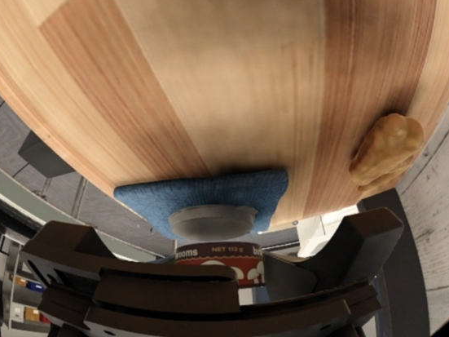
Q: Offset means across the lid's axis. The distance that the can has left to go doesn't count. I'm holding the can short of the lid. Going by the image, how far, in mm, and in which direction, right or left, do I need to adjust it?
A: 4.5 mm, left
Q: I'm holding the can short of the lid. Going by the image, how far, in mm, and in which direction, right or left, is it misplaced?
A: 4.5 mm, right
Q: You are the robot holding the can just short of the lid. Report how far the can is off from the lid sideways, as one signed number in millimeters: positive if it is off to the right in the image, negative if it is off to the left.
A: +4.5 mm
